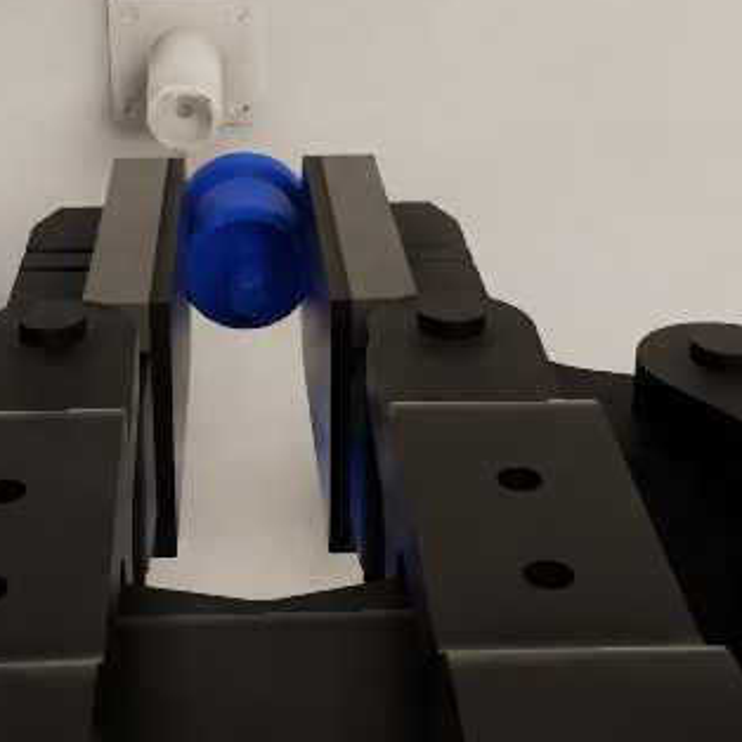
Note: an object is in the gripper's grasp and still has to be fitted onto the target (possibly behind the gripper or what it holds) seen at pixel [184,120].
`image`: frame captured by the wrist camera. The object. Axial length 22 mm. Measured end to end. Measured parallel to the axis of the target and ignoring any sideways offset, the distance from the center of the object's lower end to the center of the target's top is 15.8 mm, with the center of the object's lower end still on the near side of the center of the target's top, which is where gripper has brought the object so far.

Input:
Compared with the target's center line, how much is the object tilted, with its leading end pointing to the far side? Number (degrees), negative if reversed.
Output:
10
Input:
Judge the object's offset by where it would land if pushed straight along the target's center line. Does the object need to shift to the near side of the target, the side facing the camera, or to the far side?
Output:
near
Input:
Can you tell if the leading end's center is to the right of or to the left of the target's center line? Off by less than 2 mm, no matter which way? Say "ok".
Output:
Right
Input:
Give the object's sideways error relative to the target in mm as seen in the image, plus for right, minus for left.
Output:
+6.2 mm
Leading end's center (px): (244, 213)
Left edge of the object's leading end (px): (176, 214)
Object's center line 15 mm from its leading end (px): (246, 272)
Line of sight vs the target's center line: 29 deg
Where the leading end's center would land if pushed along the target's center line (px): (240, 137)
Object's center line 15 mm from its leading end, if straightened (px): (247, 297)
